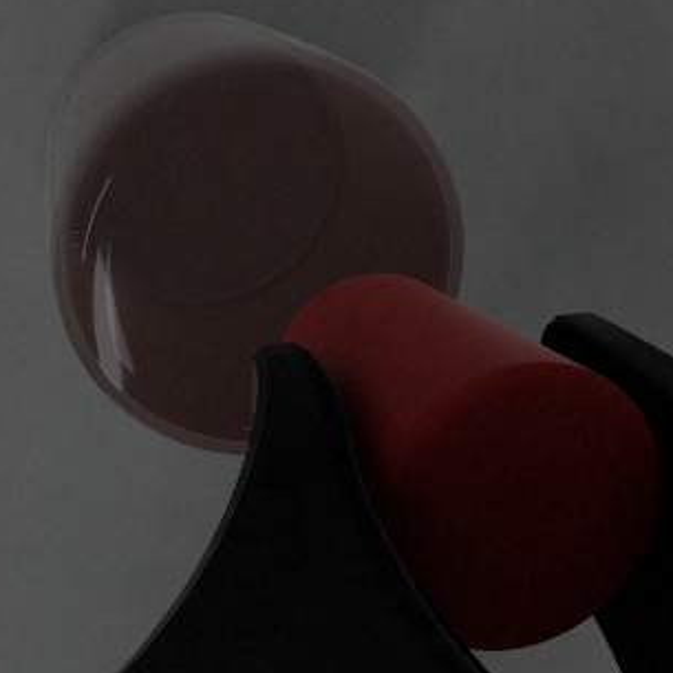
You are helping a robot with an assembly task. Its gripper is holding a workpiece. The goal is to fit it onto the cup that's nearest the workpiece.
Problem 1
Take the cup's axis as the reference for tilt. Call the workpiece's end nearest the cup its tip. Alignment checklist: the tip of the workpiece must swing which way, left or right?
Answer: left

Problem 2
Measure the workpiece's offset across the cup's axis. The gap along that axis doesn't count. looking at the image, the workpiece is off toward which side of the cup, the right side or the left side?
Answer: the right side

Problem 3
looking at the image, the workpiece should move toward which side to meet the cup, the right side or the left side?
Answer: the left side

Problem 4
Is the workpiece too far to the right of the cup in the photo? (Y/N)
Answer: Y

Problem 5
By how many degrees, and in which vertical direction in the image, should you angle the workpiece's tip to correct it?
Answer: 7° up

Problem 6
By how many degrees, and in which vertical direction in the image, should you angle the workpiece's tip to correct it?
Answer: 7° up

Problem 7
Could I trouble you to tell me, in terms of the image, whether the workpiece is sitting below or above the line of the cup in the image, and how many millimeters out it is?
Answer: Below, 14 mm
